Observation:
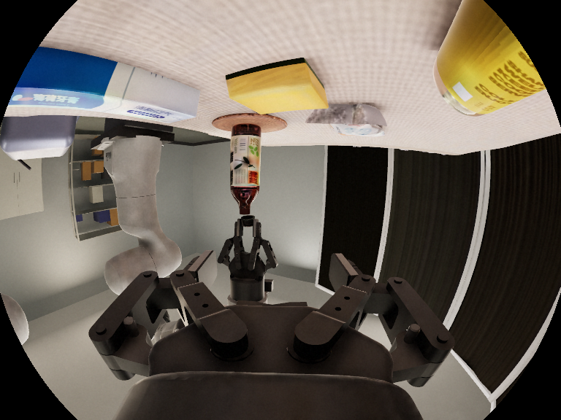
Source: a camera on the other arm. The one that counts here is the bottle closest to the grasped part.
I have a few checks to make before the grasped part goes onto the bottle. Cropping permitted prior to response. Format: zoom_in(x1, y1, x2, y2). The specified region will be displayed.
zoom_in(200, 180, 300, 280)
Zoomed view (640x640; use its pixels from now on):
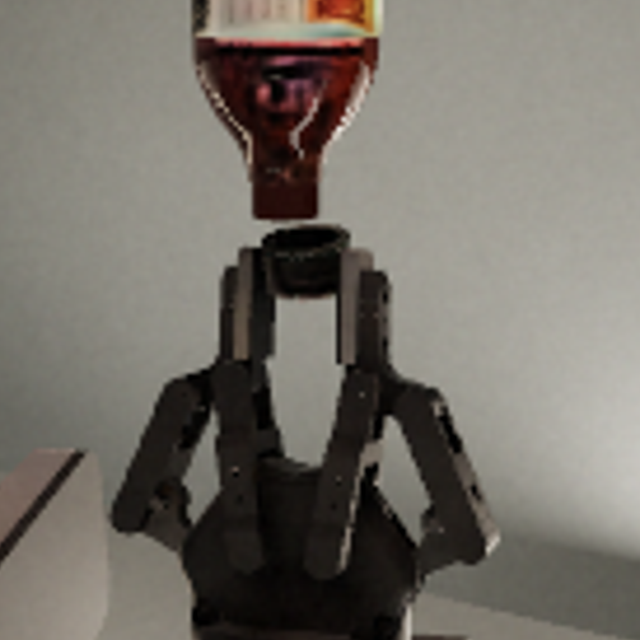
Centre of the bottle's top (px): (285, 215)
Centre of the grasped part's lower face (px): (305, 238)
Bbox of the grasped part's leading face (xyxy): [261, 223, 349, 253]
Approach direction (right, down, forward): [0.03, -0.98, -0.17]
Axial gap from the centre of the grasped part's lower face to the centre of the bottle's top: 6.7 mm
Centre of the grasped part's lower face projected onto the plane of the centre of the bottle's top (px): (305, 218)
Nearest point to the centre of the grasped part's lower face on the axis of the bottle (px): (285, 235)

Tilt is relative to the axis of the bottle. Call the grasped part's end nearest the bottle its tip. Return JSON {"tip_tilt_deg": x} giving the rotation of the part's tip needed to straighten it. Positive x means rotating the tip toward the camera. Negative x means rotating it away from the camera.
{"tip_tilt_deg": -7}

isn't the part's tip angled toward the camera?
yes

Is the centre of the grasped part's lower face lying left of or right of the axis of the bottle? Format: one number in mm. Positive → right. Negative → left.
6.7

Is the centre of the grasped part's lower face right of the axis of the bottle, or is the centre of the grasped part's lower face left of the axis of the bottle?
Right

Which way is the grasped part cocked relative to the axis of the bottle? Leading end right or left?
Left

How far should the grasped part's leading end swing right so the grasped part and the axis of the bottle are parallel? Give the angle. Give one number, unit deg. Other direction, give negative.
5
